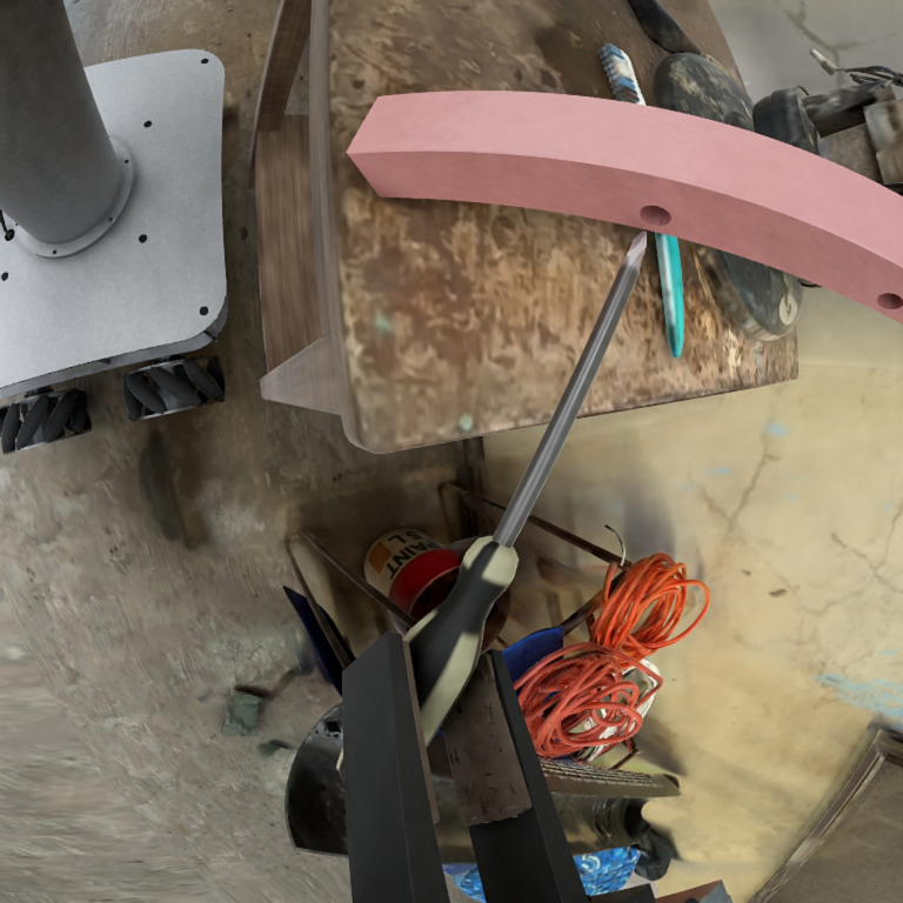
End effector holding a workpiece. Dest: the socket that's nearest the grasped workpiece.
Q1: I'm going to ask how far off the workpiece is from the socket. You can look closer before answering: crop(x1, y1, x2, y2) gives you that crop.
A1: crop(560, 170, 740, 350)
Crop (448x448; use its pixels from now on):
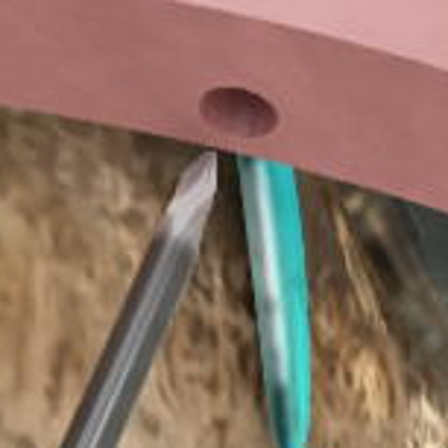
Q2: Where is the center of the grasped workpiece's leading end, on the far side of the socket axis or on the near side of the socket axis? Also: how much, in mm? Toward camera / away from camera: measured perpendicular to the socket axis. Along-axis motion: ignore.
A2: 3.3 mm to the far side
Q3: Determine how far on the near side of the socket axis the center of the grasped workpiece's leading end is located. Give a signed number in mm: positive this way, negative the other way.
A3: -3.3
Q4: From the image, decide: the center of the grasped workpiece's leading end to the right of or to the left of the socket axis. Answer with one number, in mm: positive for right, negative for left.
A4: -2.2
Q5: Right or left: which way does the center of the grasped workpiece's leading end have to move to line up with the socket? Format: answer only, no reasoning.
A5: right
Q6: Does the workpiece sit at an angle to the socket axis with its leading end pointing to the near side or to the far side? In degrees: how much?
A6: 0 deg
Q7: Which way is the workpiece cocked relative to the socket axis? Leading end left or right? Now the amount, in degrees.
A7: 10 deg right
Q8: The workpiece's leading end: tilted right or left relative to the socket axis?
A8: right
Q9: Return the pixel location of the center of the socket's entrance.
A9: [238, 112]
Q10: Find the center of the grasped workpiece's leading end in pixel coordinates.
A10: [212, 153]
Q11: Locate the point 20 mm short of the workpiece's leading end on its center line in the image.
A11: [153, 296]
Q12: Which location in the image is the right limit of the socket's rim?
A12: [278, 122]
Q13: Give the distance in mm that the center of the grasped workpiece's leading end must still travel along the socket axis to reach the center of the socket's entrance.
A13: 4.1 mm
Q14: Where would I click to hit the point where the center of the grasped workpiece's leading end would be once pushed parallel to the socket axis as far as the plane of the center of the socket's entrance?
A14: [216, 125]
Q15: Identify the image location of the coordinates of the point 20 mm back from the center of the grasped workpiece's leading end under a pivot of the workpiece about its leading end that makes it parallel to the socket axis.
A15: [184, 305]
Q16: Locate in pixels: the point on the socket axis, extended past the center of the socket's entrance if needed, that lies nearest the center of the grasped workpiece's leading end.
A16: [234, 141]
